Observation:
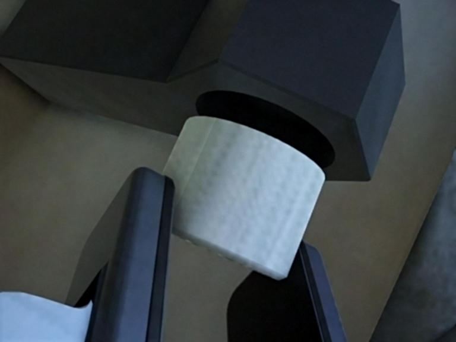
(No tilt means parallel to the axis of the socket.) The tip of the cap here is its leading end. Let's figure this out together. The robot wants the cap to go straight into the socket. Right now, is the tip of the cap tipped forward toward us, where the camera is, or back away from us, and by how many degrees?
Forward toward us, 4 degrees.
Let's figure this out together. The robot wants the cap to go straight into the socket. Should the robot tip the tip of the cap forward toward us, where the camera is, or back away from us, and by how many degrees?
Back away from us, 4 degrees.
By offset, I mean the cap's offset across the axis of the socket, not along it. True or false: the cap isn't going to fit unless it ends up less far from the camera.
False
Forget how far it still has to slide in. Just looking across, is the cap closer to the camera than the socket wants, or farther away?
closer
